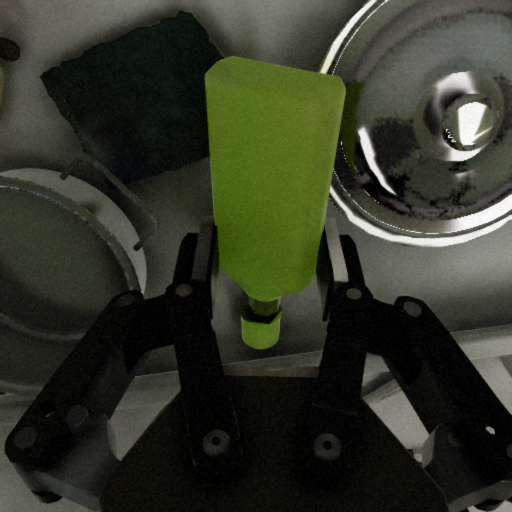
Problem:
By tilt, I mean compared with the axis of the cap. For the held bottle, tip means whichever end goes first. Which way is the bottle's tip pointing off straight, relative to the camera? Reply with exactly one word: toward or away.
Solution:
away
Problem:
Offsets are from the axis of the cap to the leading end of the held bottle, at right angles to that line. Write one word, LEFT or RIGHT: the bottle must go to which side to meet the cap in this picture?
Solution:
LEFT
